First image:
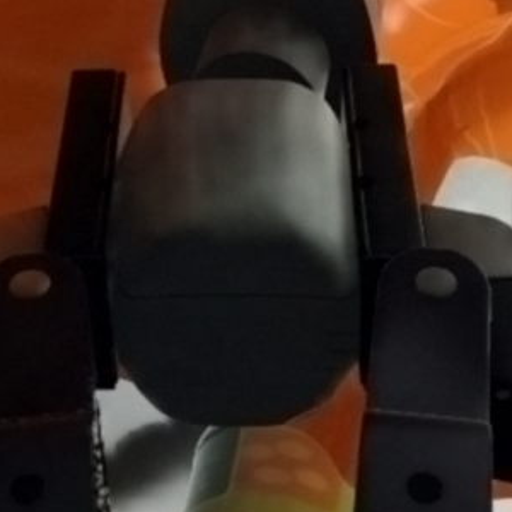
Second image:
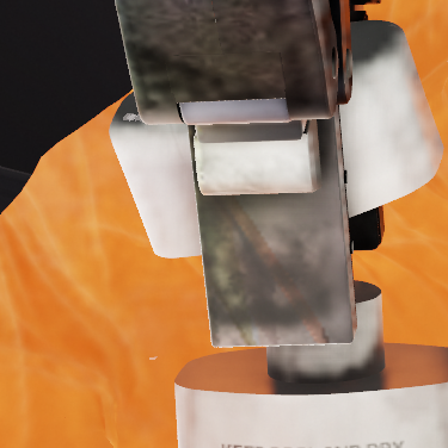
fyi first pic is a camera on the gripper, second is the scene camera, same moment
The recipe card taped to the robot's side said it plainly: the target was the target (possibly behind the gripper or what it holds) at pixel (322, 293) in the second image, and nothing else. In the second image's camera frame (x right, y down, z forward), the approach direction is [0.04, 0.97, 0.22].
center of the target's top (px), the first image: (253, 106)
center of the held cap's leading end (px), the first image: (237, 191)
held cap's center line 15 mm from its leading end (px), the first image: (237, 295)
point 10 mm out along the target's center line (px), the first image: (240, 152)
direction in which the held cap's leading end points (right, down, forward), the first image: [0.02, -0.71, 0.70]
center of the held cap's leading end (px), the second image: (299, 199)
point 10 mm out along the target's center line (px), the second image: (318, 228)
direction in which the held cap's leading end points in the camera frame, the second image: [0.30, 0.89, 0.35]
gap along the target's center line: 14.6 mm
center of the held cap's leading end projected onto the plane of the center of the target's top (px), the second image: (304, 294)
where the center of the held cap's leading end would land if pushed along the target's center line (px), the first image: (255, 122)

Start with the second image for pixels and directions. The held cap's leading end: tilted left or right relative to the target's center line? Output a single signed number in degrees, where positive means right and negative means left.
15.9

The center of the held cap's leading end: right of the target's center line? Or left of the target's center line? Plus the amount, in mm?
2.6 mm left

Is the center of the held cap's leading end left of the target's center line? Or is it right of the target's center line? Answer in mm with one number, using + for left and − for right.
2.6

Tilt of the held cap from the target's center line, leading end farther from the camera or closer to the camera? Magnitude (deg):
7.4° farther
